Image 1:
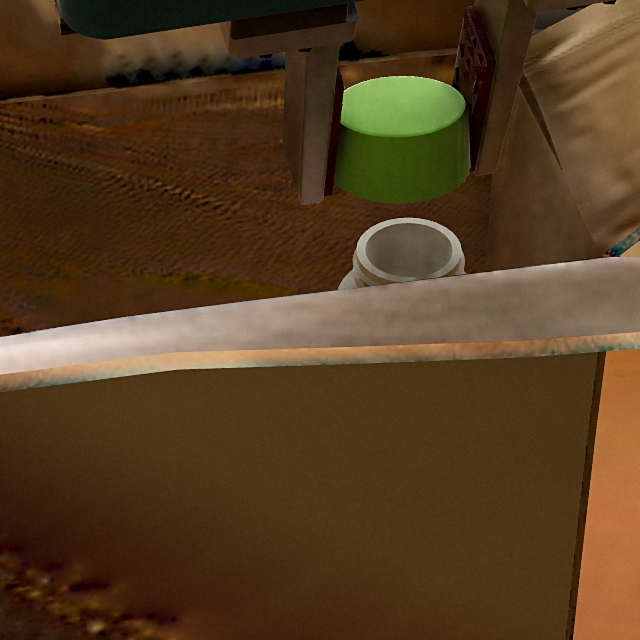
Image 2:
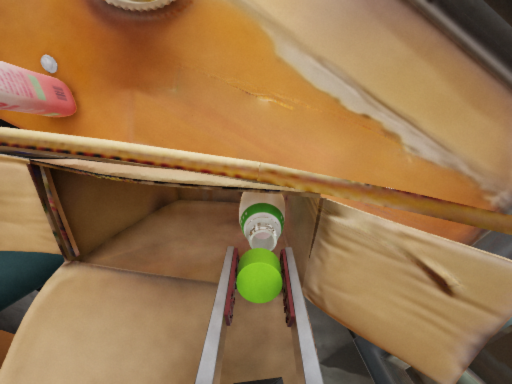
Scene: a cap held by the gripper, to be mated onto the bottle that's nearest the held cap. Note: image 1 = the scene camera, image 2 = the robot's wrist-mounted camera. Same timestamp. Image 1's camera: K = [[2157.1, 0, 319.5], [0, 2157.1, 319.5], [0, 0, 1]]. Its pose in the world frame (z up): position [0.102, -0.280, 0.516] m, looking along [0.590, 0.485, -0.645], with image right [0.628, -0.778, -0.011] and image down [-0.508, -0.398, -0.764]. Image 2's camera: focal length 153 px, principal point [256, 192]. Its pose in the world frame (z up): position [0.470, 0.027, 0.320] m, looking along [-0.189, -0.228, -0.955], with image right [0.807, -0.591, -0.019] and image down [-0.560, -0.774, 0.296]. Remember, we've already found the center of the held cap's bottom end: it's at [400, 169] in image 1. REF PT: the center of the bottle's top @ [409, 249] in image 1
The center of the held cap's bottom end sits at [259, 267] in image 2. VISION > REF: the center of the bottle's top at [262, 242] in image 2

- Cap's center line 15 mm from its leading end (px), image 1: [398, 109]
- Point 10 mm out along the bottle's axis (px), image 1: [409, 215]
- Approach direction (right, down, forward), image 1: [0.01, 0.76, 0.65]
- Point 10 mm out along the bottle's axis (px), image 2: [263, 249]
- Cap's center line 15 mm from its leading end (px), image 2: [259, 282]
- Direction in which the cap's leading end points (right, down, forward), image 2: [0.02, -0.17, 0.99]
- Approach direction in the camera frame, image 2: [0.02, -0.30, 0.96]
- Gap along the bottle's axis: 26.4 mm
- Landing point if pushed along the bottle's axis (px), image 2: [259, 245]
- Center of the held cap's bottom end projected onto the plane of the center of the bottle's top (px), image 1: [399, 260]
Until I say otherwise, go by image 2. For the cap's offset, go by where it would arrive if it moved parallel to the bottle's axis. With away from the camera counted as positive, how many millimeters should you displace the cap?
-3.1 mm
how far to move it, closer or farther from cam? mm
closer, 3.1 mm
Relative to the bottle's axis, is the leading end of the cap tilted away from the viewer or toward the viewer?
Away
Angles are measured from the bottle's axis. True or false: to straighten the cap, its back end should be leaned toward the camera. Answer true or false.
false
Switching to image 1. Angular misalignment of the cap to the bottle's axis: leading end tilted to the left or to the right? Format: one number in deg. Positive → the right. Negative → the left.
2
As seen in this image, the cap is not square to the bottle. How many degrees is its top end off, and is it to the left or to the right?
2 degrees, to the left
